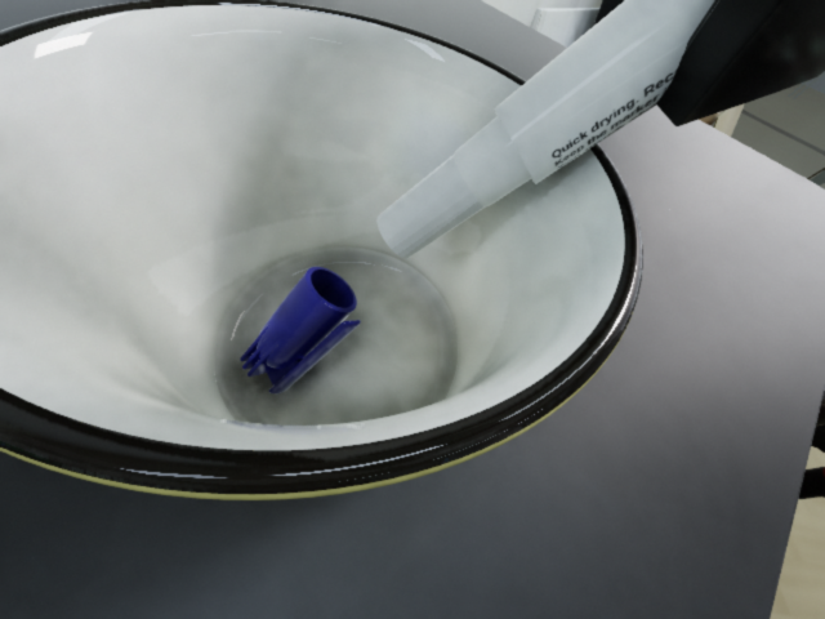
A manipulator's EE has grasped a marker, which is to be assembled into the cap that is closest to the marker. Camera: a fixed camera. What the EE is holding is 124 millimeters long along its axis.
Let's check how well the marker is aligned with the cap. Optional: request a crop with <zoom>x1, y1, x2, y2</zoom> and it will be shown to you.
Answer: <zoom>270, 50, 580, 360</zoom>
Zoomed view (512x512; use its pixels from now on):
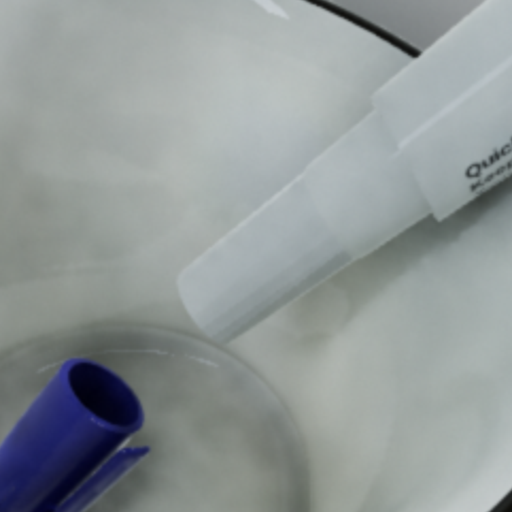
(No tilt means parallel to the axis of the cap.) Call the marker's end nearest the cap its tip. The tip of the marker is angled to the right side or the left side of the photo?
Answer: It is angled to the left side.
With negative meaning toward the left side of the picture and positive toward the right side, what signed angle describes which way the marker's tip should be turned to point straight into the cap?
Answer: +10°
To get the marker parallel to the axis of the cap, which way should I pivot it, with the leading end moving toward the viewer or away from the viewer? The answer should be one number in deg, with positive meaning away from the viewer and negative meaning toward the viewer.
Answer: -8
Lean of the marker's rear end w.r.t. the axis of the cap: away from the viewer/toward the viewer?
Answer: Toward
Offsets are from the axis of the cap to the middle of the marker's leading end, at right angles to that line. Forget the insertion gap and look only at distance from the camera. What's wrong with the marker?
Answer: Too close to the camera.
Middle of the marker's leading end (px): [207, 307]
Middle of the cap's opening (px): [105, 393]
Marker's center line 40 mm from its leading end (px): [496, 93]
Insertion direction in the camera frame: [-0.68, 0.61, 0.40]
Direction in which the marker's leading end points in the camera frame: [-0.77, 0.43, 0.48]
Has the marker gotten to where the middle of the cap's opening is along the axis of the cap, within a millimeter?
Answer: No
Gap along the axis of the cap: 22.7 mm
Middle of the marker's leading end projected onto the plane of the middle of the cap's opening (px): [113, 409]
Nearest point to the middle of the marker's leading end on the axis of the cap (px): [196, 292]
